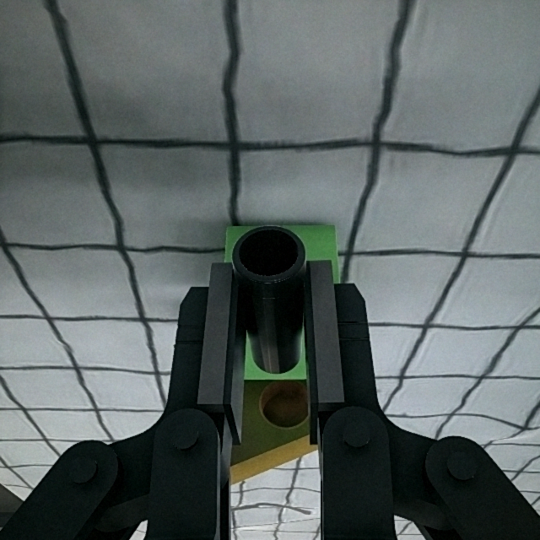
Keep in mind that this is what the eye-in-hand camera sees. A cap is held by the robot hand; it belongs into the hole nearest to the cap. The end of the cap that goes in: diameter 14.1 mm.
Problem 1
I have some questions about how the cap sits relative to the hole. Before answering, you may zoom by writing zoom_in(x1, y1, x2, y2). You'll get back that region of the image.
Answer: zoom_in(130, 230, 440, 540)
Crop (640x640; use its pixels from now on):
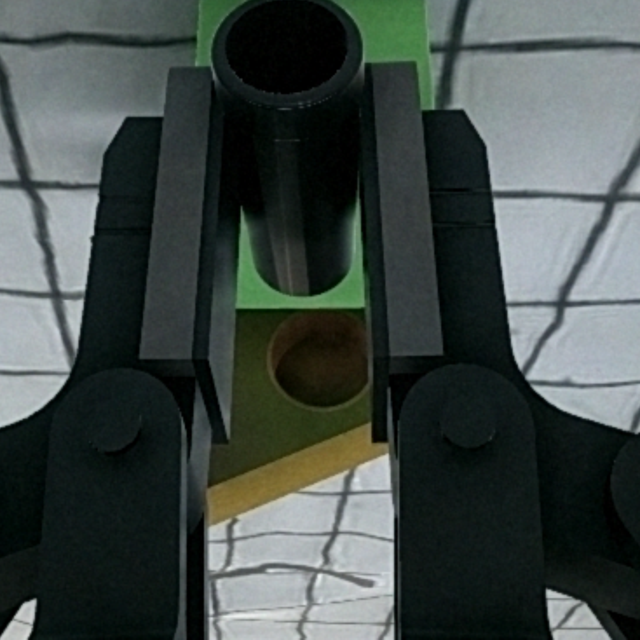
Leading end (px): (303, 253)
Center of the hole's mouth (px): (322, 357)
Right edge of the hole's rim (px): (374, 354)
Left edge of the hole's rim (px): (270, 360)
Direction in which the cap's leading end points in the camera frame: [0.05, 0.61, 0.79]
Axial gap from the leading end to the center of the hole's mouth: 45.0 mm
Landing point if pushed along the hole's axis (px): (312, 382)
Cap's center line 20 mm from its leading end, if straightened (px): (298, 174)

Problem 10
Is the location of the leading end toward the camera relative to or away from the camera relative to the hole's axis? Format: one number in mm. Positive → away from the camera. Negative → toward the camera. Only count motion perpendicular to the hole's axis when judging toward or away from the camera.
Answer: -4.3

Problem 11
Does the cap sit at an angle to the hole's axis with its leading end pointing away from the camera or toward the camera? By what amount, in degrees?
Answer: Toward, 2°

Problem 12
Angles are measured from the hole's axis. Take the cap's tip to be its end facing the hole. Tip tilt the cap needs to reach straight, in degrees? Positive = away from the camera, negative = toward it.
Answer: +2°
